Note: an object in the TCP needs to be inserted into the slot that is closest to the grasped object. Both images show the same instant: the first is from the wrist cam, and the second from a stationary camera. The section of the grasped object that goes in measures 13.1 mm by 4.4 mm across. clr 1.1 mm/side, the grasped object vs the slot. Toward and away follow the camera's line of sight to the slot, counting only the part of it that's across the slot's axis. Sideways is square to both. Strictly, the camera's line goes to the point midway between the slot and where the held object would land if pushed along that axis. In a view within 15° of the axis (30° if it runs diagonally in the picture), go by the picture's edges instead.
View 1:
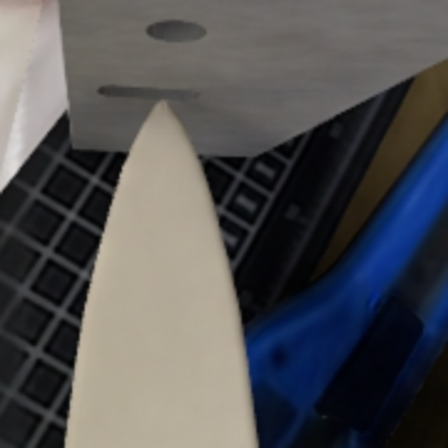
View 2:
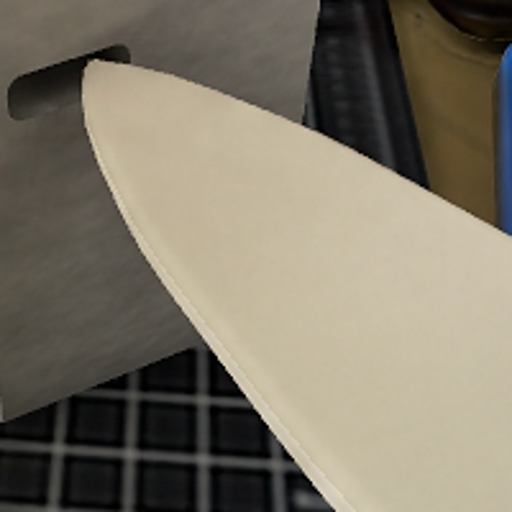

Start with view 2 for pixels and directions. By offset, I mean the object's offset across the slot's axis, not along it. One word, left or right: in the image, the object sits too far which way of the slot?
right
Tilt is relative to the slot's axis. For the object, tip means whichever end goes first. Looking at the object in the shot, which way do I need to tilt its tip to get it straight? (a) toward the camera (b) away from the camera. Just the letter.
a
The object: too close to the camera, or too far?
Too close
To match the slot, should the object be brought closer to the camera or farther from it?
Farther
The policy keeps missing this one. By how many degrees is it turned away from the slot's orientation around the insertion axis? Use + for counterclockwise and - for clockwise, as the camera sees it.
8.0°
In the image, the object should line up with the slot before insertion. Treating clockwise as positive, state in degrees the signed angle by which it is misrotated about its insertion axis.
-8.0°
